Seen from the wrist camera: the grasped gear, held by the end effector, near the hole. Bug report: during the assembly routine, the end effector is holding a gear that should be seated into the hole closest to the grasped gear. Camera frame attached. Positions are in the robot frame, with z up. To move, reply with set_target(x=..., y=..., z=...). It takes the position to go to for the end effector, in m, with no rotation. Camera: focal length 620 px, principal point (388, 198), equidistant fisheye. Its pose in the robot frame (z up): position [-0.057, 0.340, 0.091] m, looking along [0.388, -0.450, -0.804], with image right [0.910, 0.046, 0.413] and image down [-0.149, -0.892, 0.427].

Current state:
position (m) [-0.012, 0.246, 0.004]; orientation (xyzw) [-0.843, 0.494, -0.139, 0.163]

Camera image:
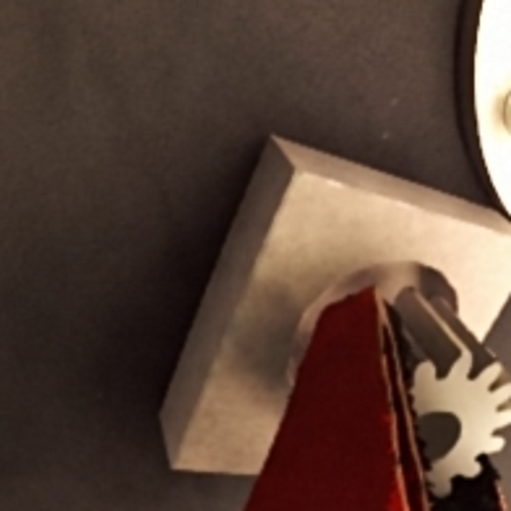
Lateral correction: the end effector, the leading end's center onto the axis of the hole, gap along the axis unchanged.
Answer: set_target(x=-0.009, y=0.247, z=0.004)
